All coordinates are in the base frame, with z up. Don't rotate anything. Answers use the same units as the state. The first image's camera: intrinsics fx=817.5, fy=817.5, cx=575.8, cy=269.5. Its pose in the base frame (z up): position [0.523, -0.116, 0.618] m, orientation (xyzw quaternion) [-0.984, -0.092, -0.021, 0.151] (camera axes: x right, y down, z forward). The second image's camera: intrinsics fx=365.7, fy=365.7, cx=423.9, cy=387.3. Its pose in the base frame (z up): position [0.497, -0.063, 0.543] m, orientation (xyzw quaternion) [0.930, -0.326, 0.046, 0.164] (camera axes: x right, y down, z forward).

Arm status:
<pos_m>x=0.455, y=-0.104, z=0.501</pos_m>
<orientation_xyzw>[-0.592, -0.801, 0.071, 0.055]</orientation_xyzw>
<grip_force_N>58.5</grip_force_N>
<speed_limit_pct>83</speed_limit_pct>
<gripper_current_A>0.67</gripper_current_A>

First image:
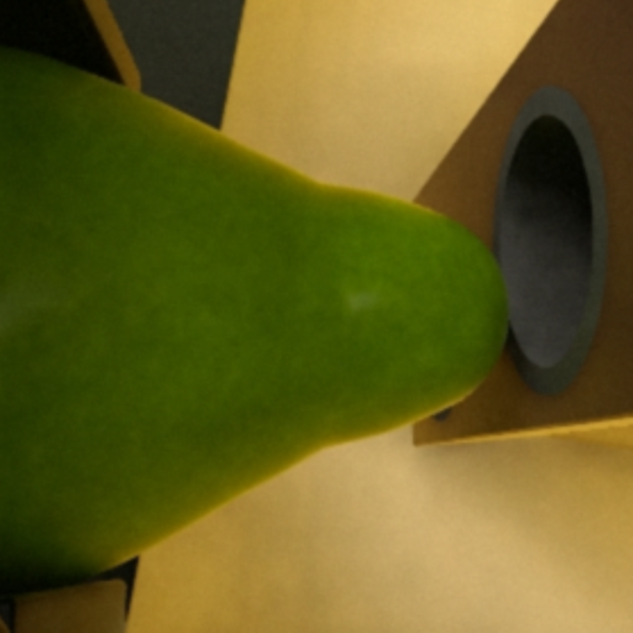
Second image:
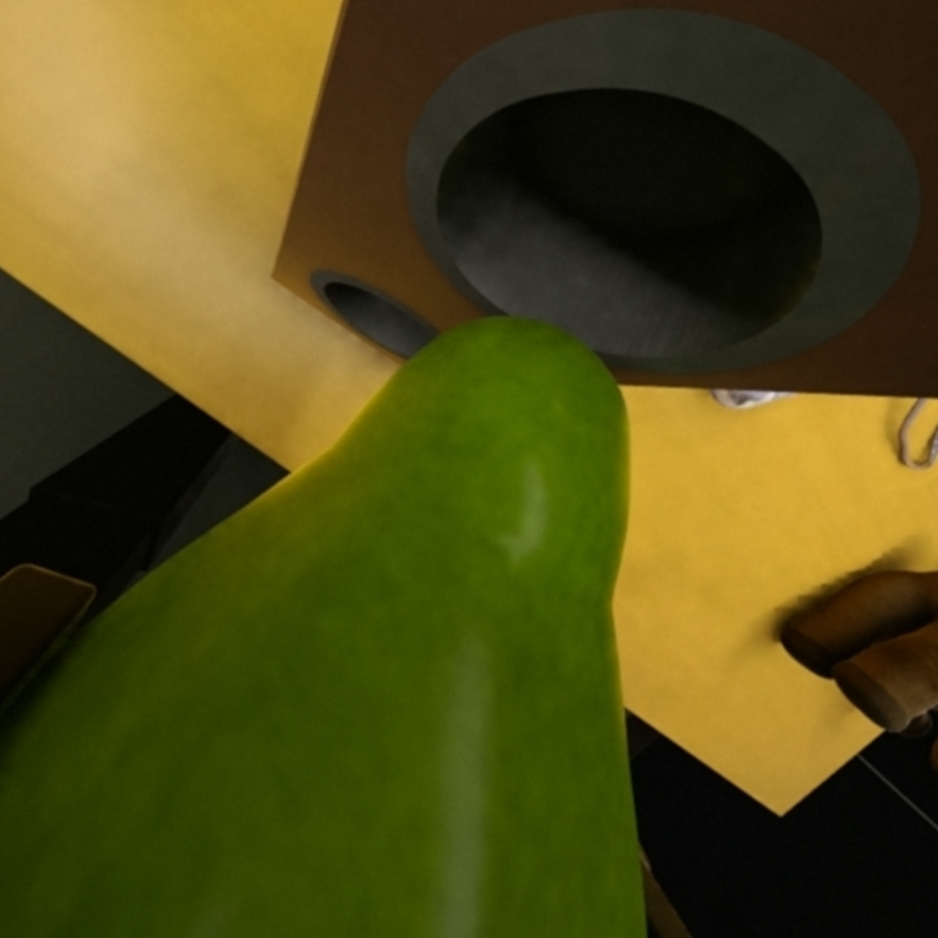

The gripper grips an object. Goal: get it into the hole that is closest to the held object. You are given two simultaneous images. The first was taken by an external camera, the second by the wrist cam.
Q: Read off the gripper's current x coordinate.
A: 0.455

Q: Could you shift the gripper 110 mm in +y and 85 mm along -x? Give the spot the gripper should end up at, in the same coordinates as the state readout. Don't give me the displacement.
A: x=0.370, y=0.006, z=0.501
